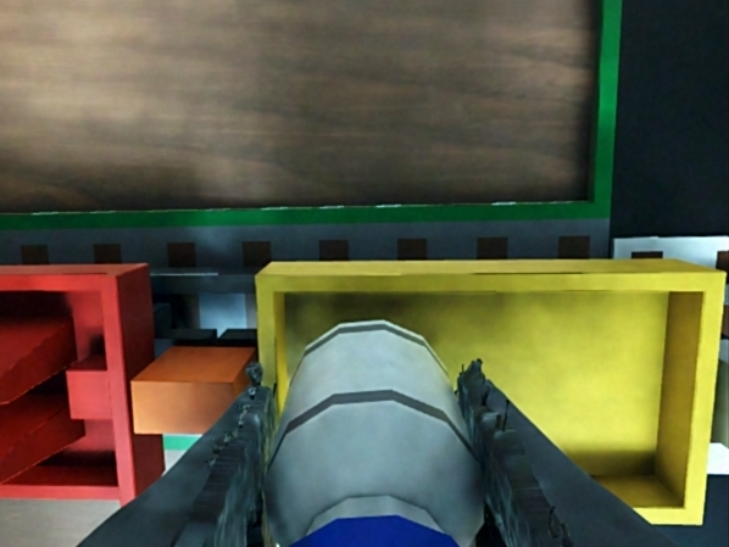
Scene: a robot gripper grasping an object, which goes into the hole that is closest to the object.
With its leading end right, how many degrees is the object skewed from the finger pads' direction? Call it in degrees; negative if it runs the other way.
0
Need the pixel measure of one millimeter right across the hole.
4.7
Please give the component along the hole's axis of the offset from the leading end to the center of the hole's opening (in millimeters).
4.8 mm
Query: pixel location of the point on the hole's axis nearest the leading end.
(486, 411)
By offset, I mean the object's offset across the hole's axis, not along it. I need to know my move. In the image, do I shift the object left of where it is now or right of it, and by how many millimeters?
Right of it, 22.2 mm
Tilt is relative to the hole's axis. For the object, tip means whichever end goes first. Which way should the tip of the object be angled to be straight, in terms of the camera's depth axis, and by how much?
Away from the camera, 7°
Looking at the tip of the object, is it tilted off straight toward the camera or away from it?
Toward
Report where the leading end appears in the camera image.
(369, 392)
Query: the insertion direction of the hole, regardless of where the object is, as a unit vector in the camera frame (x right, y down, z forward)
[0.06, -0.15, 0.99]
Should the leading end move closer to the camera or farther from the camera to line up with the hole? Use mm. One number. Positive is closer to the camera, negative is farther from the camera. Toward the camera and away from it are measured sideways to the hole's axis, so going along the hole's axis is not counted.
-9.6
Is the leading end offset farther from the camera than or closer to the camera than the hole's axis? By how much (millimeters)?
closer, 9.6 mm
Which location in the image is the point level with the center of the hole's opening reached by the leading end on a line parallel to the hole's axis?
(369, 383)
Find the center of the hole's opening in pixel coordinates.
(480, 401)
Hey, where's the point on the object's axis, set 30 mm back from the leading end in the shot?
(373, 500)
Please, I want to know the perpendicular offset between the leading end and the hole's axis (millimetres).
24.2 mm
